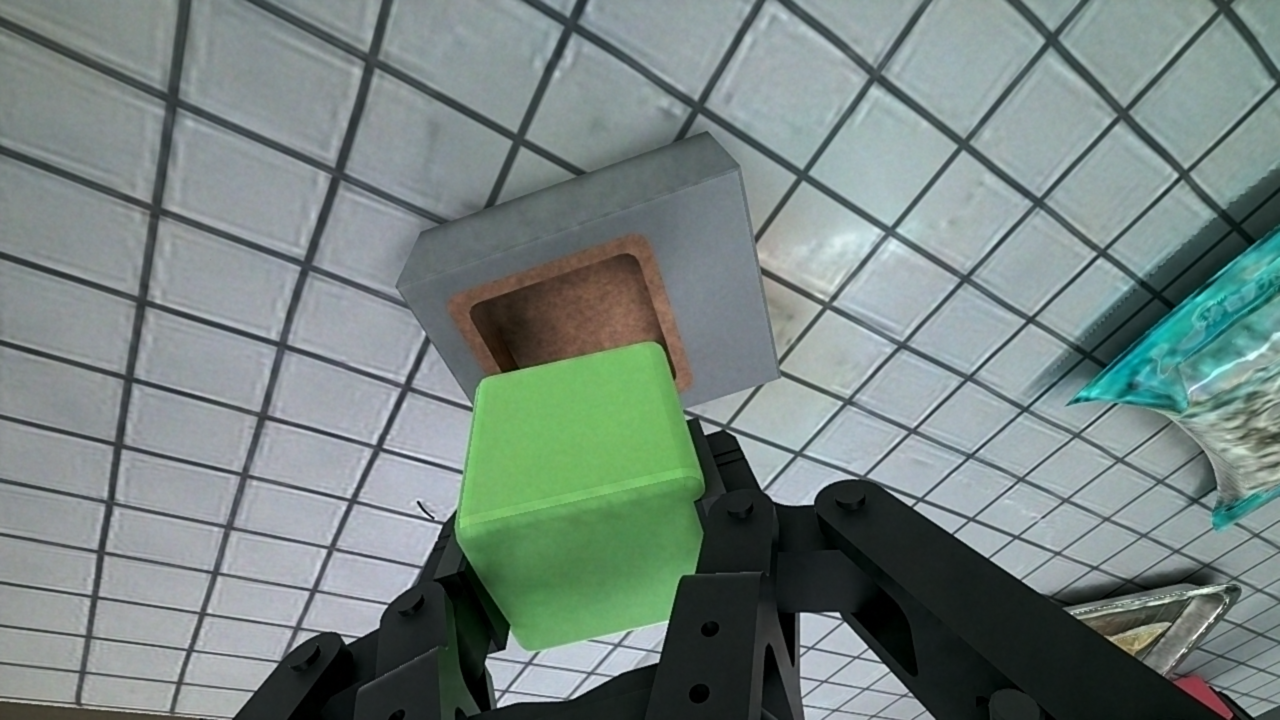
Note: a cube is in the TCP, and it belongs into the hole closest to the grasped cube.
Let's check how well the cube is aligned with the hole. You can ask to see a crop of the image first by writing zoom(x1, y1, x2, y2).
zoom(290, 160, 810, 680)
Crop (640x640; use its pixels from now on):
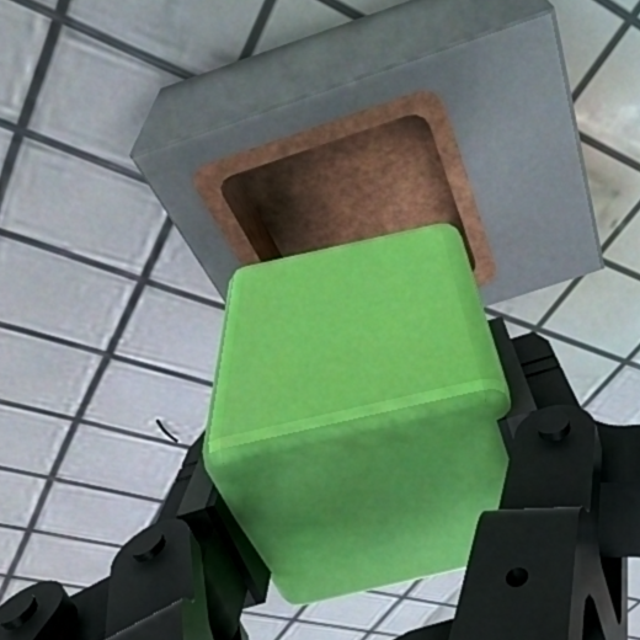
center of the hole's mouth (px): [356, 230]
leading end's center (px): [366, 322]
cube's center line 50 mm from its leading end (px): [384, 511]
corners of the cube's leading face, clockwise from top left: [230, 266], [452, 216], [481, 369], [294, 411]
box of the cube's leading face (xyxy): [230, 216, 481, 411]
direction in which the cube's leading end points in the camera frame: [-0.14, -0.57, 0.81]
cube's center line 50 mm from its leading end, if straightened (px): [383, 512]
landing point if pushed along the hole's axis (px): [359, 238]
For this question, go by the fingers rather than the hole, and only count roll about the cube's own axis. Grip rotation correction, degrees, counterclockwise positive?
+6°
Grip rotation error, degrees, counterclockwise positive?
-6°
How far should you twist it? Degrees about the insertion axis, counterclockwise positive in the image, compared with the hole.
+7
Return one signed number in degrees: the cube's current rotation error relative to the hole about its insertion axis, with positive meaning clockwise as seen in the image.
7
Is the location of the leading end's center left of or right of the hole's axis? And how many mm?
right, 0.6 mm
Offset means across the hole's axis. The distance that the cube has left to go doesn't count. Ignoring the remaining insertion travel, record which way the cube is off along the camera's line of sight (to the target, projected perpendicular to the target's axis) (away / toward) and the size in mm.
Away, 2.5 mm
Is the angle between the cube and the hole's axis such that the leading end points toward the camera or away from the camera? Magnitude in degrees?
0°
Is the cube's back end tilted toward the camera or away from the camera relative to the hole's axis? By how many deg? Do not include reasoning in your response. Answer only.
0°
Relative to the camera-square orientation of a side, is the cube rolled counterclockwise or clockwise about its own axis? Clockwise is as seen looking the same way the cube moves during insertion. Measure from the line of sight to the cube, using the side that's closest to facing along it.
counterclockwise
